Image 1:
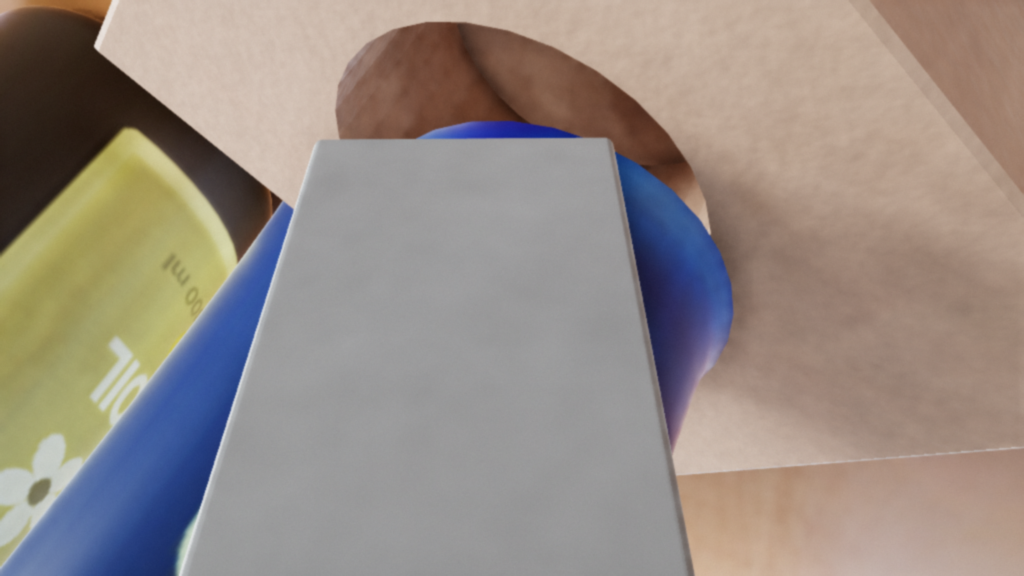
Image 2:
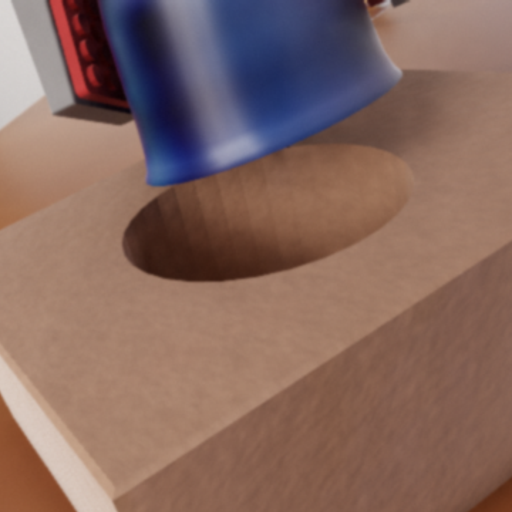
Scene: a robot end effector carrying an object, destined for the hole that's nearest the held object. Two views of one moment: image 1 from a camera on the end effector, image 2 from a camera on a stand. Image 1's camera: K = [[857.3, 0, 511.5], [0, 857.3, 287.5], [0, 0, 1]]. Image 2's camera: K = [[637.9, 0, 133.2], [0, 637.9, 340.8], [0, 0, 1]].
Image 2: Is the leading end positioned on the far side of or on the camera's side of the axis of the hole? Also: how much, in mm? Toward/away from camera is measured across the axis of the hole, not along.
6.5 mm to the far side
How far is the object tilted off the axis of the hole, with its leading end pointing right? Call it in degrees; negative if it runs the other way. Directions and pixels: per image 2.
+8.0
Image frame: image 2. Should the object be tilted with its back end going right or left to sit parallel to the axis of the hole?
Right
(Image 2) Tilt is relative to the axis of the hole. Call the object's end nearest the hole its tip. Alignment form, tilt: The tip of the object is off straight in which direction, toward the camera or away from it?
The tip is off straight by 7.8° toward the camera.
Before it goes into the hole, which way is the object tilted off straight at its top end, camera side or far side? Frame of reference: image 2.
Far side
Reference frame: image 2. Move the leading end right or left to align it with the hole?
Left
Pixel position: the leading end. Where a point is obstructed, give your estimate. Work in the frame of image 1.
(536, 286)
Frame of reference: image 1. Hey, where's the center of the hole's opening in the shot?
(512, 194)
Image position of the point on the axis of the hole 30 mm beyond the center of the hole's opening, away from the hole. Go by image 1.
(385, 410)
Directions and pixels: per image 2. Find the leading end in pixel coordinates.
(264, 126)
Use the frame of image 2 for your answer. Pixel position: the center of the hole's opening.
(258, 204)
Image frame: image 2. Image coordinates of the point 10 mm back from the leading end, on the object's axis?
(243, 64)
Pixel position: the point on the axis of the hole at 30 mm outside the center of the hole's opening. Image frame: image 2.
(215, 3)
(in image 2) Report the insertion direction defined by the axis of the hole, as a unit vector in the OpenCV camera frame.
[0.30, 0.79, 0.53]
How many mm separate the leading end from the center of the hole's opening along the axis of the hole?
9.8 mm
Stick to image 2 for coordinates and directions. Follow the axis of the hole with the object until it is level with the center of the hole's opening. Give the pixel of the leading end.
(275, 183)
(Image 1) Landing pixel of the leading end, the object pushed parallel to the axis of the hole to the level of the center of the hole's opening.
(570, 221)
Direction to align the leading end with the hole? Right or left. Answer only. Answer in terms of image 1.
Left
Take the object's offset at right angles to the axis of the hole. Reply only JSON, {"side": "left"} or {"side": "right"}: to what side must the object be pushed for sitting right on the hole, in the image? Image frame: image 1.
{"side": "left"}
